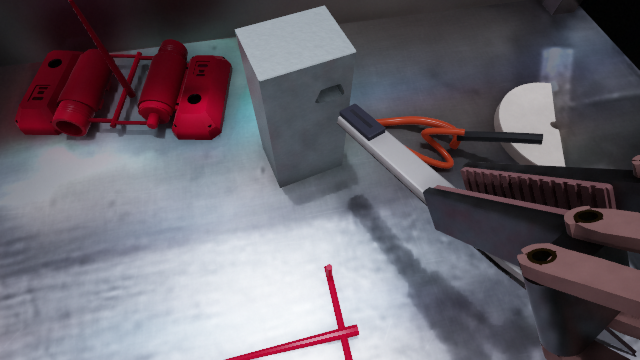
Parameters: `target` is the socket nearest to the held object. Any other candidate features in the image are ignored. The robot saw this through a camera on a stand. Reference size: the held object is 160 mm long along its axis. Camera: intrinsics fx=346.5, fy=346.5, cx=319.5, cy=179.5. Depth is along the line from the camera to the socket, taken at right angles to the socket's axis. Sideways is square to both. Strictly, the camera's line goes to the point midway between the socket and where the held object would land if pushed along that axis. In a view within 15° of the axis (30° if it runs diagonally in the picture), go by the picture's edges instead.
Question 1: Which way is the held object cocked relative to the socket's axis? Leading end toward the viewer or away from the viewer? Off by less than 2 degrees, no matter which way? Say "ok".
away
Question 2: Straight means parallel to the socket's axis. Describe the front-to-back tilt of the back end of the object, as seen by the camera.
Leaning toward the camera
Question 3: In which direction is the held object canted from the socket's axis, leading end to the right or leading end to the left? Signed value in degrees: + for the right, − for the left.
-14
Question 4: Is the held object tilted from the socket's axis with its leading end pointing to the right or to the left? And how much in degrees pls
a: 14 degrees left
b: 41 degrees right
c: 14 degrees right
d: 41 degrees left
a
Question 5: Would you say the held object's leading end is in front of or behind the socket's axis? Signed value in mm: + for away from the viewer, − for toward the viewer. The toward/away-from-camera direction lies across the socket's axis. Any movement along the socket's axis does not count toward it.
+5
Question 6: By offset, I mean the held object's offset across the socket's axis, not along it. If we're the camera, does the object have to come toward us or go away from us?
toward us
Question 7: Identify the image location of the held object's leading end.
(346, 112)
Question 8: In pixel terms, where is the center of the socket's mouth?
(330, 93)
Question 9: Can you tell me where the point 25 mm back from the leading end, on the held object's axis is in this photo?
(373, 135)
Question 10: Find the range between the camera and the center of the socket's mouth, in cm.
21.3 cm
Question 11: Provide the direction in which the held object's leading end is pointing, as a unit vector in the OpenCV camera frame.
[-0.54, -0.62, 0.57]
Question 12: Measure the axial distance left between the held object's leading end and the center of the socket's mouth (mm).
14 mm
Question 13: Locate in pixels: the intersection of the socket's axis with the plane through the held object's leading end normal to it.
(340, 110)
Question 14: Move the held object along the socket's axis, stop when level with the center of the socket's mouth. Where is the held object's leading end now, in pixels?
(336, 95)
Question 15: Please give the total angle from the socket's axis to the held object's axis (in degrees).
16 degrees
